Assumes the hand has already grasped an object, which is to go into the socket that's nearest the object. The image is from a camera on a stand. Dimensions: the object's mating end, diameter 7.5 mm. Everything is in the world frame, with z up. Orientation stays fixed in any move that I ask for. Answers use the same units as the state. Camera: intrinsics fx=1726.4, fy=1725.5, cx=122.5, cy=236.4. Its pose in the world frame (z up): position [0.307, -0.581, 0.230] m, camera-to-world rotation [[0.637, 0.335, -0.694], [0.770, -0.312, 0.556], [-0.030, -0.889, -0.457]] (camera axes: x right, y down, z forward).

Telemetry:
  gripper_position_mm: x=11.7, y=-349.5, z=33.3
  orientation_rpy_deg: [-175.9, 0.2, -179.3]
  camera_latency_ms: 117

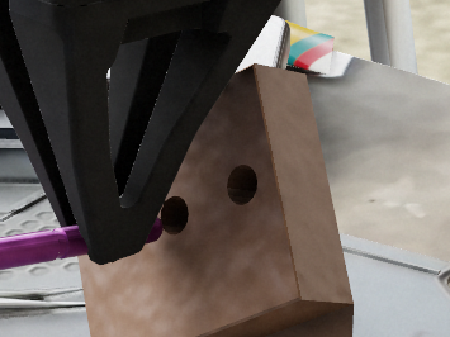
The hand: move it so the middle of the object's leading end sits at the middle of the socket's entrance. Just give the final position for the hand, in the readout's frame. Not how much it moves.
x=13.8, y=-345.2, z=35.8
